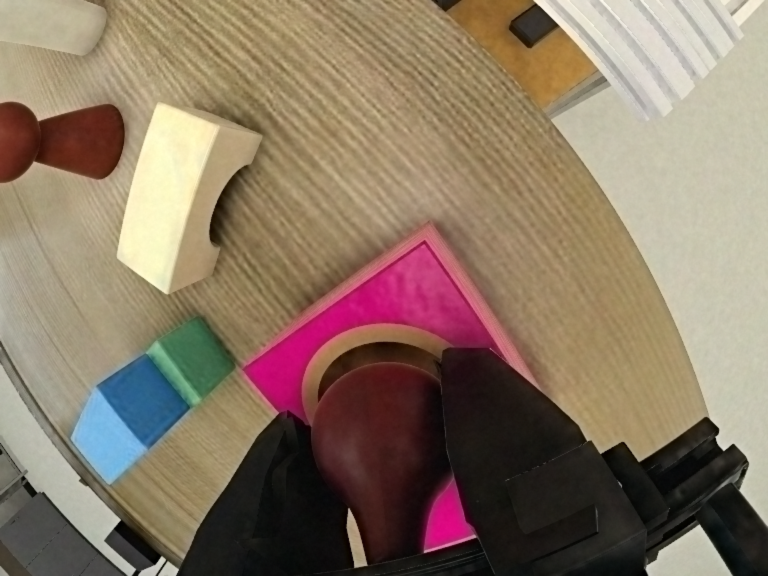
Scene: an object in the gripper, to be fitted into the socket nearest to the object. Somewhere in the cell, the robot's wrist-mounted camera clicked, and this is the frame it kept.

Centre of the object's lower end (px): (386, 408)
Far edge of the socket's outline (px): (377, 461)
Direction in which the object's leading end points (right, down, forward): [-0.03, -0.41, 0.91]
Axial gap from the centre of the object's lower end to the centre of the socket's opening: 4.2 mm
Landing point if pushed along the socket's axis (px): (389, 399)
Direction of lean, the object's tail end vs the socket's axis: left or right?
Right
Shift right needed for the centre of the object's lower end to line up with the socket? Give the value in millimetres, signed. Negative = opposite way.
1.0
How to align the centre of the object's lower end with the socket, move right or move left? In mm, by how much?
1.0 mm right
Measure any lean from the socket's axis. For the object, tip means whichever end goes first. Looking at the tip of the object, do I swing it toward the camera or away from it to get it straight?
Away
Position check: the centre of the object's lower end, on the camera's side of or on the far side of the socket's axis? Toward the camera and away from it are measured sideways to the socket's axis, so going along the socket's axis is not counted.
Camera's side
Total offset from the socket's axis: 3.3 mm
